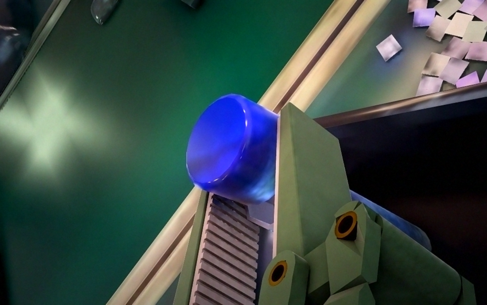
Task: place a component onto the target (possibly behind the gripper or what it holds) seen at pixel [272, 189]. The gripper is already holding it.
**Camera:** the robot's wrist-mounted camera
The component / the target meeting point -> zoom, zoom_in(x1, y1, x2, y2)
zoom_in(140, 50, 350, 260)
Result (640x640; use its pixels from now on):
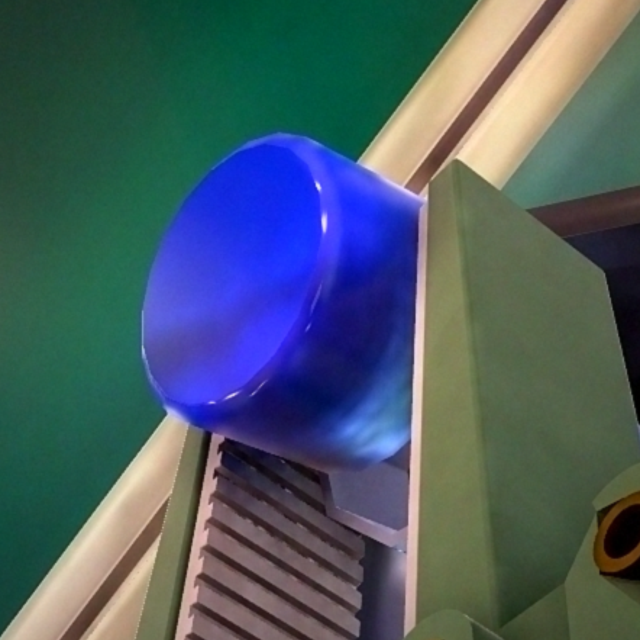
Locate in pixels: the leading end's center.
(365, 333)
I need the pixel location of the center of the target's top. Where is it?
(404, 424)
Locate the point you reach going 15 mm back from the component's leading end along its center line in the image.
(271, 291)
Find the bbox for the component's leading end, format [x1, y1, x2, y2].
[269, 198, 473, 472]
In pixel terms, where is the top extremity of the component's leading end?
(425, 200)
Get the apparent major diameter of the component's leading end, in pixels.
289
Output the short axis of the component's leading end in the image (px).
183
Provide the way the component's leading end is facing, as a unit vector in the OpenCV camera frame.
[0.73, 0.32, 0.61]
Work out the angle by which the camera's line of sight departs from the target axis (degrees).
42
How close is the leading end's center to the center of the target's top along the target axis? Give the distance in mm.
4.1 mm
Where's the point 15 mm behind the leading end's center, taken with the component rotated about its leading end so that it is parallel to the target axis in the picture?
(281, 289)
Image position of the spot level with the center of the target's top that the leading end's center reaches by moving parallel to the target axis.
(387, 344)
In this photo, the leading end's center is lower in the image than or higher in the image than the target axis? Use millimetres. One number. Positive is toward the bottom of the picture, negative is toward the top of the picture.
-7.6
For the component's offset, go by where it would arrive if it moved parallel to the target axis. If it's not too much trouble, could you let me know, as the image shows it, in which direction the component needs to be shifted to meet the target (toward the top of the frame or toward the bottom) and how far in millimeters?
Toward the bottom of the frame, 7.6 mm
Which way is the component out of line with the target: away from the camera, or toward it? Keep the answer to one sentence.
It is out of line away from the camera.
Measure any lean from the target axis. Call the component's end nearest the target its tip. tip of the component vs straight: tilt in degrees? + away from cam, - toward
-6°
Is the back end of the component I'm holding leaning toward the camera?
No.
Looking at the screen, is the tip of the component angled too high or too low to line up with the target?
Too high
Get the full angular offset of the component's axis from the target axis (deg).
6
